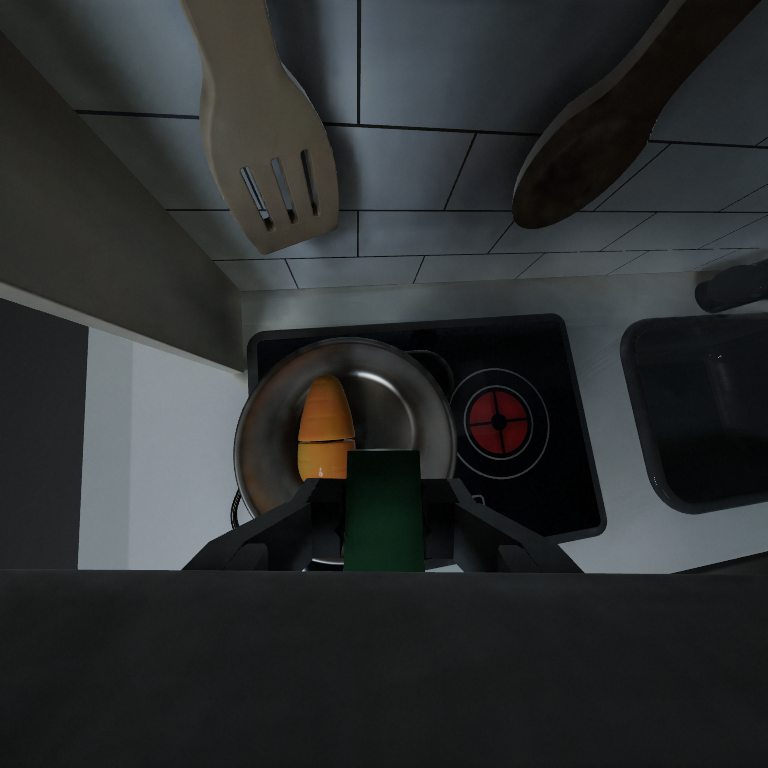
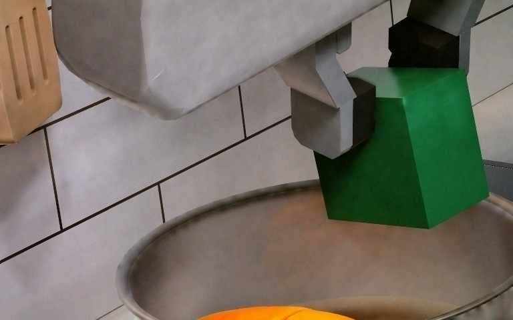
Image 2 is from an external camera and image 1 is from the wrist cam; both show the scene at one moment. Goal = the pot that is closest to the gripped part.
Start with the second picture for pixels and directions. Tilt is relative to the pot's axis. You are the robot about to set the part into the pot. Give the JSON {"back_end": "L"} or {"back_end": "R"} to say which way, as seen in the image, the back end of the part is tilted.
{"back_end": "L"}
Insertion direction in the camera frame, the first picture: [-0.11, 0.13, 0.98]
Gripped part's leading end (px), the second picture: [408, 208]
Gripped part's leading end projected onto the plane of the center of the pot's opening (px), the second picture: [411, 248]
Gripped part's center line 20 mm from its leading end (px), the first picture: [380, 499]
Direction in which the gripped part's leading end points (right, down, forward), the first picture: [-0.09, 0.25, 0.96]
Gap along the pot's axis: 1.2 cm
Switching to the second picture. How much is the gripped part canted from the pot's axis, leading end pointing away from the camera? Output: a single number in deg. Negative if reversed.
-3.9
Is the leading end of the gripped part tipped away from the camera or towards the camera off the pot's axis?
Towards
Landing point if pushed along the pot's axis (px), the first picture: [375, 482]
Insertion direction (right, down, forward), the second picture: [0.11, 0.94, 0.33]
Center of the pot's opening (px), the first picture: [351, 443]
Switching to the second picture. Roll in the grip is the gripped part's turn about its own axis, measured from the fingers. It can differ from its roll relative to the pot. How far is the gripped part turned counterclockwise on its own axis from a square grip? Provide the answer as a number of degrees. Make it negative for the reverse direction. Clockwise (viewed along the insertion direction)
0.6
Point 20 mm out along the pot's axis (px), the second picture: [318, 185]
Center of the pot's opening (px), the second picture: [325, 250]
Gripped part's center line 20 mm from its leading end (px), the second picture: [393, 140]
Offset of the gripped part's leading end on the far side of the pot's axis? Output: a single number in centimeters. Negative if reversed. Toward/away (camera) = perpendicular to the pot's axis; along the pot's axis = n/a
-0.5
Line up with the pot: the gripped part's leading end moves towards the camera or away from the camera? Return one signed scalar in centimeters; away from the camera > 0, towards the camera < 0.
0.5
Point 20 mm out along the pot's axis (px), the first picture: [350, 448]
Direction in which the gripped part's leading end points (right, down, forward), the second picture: [0.22, 0.94, 0.26]
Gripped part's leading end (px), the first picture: [377, 490]
